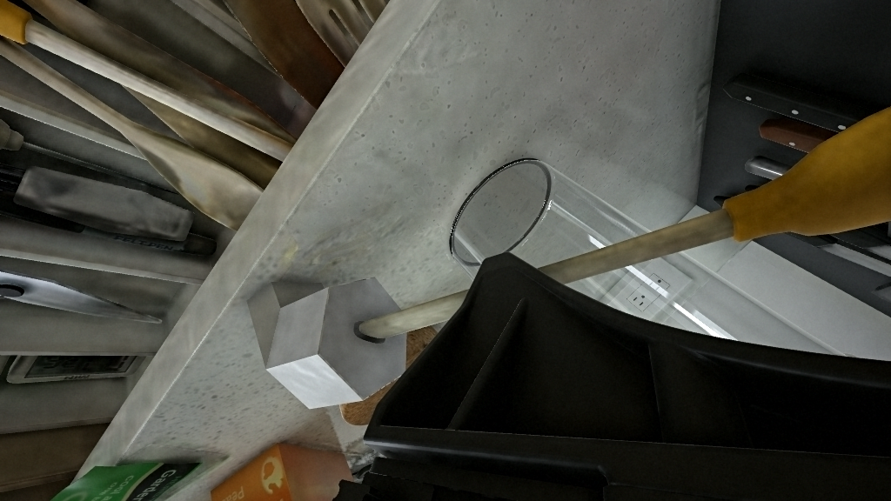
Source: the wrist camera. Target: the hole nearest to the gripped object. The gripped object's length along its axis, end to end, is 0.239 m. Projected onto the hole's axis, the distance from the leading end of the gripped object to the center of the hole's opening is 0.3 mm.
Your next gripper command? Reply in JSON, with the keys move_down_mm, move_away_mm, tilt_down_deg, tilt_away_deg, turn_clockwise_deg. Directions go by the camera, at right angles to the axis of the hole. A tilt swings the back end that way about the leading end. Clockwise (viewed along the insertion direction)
{"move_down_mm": 0.4, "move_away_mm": 0.2, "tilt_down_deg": 0, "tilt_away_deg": 1, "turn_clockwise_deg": 0}
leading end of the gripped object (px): (370, 331)
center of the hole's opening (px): (370, 332)
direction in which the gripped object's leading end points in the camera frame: [-0.79, 0.33, 0.52]
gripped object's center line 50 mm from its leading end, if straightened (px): (449, 307)
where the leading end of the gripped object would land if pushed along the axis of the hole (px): (369, 331)
